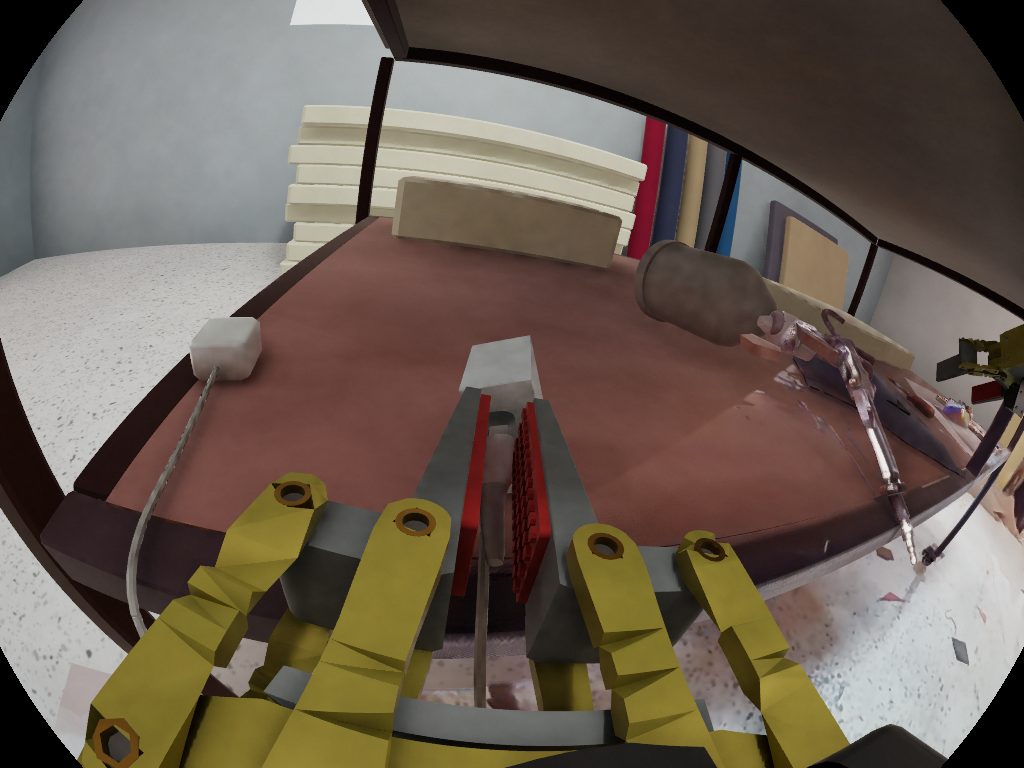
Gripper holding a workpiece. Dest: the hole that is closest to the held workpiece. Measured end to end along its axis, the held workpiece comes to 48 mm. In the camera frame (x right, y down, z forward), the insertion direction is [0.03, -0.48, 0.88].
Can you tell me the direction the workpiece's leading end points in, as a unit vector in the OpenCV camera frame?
[0.02, -0.56, 0.83]
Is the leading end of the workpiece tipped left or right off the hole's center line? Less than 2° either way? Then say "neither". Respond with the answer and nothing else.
neither
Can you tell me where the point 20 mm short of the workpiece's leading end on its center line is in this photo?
[496, 470]
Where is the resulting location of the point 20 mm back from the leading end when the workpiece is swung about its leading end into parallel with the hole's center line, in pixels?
[495, 465]
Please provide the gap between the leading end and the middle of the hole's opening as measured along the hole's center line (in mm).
11.0
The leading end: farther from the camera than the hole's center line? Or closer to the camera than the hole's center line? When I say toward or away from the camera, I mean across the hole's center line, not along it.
closer
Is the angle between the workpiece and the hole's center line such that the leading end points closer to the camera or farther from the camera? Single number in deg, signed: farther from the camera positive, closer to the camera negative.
-5
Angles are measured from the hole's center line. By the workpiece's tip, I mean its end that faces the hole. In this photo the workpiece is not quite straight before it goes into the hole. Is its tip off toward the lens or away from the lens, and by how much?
Toward the lens, 5°
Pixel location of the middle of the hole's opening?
[497, 421]
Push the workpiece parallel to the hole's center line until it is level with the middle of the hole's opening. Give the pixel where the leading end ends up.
[501, 409]
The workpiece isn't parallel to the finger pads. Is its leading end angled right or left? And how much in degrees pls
1° left
